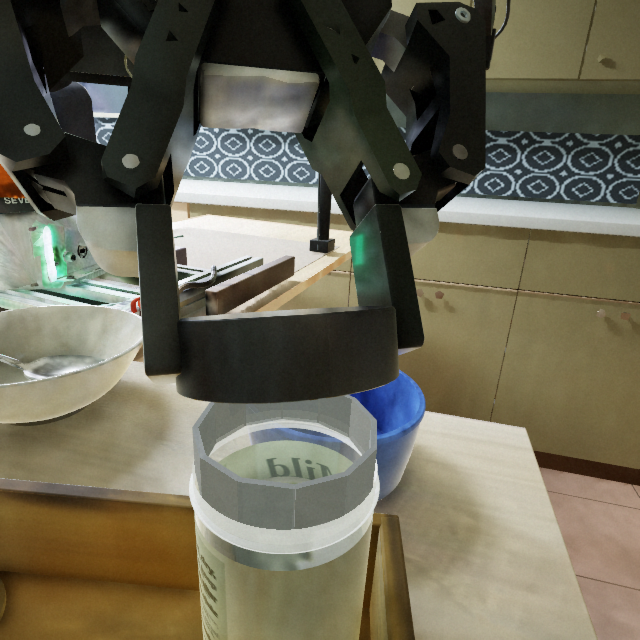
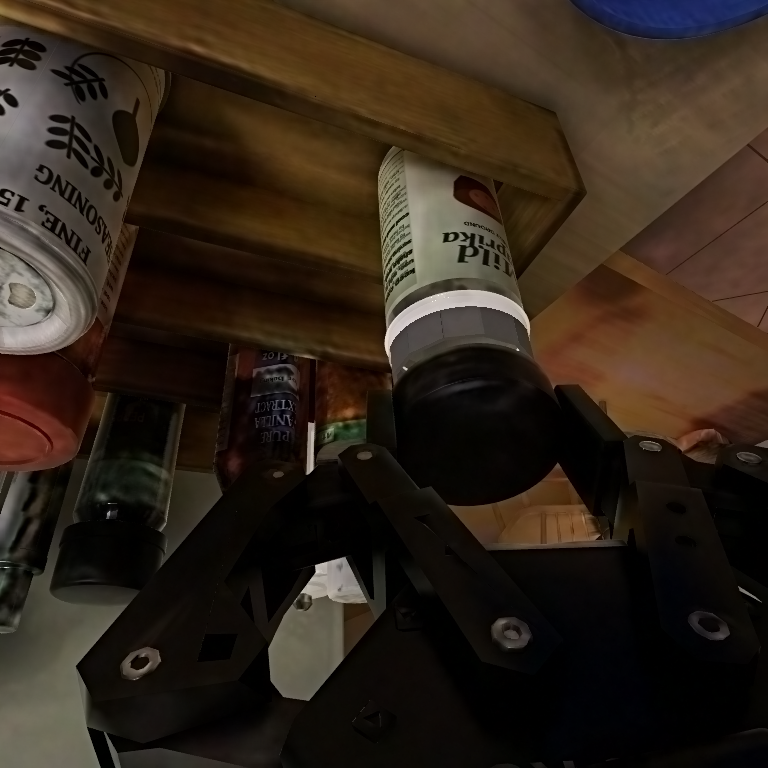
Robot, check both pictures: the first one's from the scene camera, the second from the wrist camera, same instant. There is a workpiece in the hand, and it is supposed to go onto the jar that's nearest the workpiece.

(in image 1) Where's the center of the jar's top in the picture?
x=287, y=423
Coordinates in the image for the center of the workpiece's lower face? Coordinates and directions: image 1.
x=289, y=377
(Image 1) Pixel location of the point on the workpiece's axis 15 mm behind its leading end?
x=285, y=315
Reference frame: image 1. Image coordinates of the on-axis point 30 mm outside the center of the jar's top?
x=290, y=309
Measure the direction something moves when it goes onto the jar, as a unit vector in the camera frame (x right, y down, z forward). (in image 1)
[-0.05, 0.94, 0.34]
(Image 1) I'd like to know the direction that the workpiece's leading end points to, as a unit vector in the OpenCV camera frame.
[0.06, 1.00, 0.05]
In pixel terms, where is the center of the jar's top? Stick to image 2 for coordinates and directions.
x=462, y=378
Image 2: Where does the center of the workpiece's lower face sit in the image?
x=469, y=412
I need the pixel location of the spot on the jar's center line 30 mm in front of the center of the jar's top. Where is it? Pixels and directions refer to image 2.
x=475, y=464
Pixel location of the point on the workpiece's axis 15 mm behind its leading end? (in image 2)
x=477, y=446
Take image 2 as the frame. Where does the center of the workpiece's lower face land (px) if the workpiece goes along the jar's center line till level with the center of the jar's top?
x=463, y=378
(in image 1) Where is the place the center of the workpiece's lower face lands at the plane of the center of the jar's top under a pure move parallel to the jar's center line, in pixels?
x=288, y=423
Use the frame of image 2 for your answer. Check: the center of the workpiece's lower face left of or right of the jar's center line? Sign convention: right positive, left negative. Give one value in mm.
0.4
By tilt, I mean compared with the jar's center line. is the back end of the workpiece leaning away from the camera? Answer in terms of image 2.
no
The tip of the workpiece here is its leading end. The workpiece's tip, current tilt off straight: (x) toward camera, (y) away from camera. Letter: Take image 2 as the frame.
y
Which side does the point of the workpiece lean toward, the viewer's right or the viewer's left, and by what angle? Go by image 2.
The viewer's left, 3.0°
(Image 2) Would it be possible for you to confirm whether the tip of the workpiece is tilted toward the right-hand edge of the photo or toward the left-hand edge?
It is tilted toward the left-hand edge.
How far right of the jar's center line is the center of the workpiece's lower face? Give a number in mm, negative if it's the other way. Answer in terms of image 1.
0.3
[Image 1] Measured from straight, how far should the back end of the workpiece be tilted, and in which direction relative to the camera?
17.7°, toward the camera
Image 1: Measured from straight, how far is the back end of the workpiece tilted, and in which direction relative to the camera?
17.7°, away from the camera
